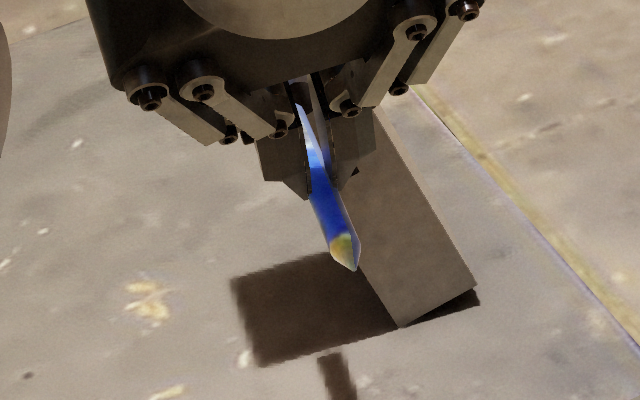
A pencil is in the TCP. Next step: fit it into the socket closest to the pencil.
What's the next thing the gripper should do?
Tilt the pencil's tail end 4.8° away from the camera, pivoting on its leading end. Move the pencil 0.38 cm right and 0.27 cm toward the camera. Then slide it straight in.
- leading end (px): [290, 115]
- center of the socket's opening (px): [298, 99]
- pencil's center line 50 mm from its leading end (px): [323, 195]
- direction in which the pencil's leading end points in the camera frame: [-0.19, -0.47, 0.86]
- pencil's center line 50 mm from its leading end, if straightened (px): [328, 207]
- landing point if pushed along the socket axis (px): [289, 111]
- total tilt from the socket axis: 4.8°
